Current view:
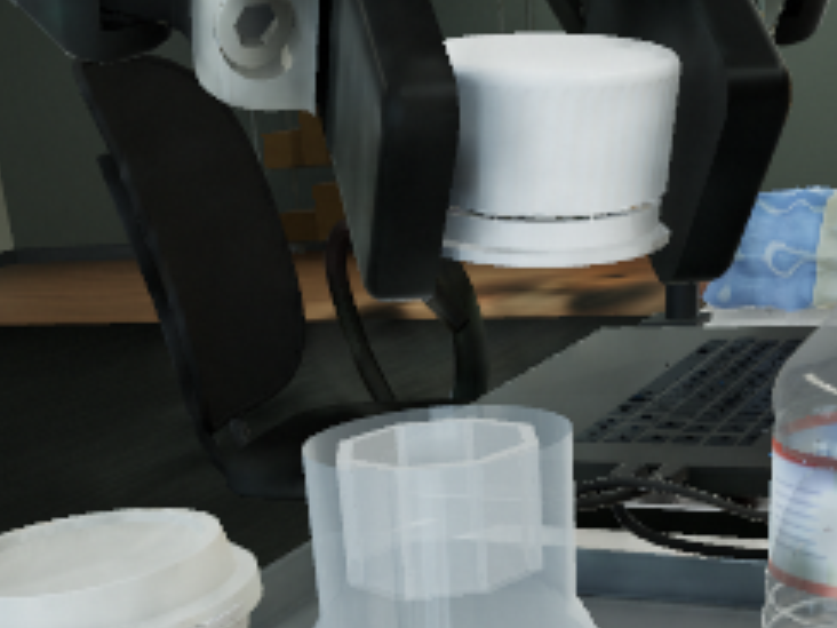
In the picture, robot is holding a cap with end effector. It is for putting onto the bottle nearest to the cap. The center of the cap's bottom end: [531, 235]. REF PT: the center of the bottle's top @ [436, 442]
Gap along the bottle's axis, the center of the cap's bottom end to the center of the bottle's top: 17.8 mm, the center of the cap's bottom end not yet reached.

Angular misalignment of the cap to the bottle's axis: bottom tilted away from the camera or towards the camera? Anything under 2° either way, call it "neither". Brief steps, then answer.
If it were straight, the cap would be seen about 84° from end-on
It's seen about 77° from end-on
Its top leans 84 - 77 = 7° towards the camera, so its bottom points away from the camera
=> Away
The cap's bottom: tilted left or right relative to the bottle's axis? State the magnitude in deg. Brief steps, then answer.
Bottom at [531, 235]
10 mm back along its center line: [538, 125]
If it were straight, that would be at [528, 124]
The difference has a component of 10.0 px right
At about 10.47 px/mm, that's 10.0 / 10.47 = 1.0 mm
Its top leans asin(1.0 / 10) = 6° that way, so its bottom points left
=> Left, 6°
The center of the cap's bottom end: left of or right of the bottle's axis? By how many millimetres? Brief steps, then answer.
Bottom at [531, 235], bottle at [436, 442]
Gap along the axis ≈ 17.8 mm
Pushed straight on, it lands at [536, 414]
Its miss has a component of 101.7 px right
Scale that way ≈ 9.67 px/mm
Offset = 101.7 / 9.67 = 10.5 mm
=> Right, 10.5 mm
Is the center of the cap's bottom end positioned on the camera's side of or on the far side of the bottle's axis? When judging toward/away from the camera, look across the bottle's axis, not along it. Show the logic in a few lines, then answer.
Bottom at [531, 235], bottle at [436, 442]
Gap along the axis ≈ 17.8 mm
Pushed straight on, it lands at [536, 414]
Its miss has a component of 20.1 px away from the camera
Scale that way ≈ 2.24 px/mm
Offset = 20.1 / 2.24 = 9.0 mm
=> Far side
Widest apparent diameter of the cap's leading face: 276 px
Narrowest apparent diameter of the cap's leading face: 69 px
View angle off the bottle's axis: 77°
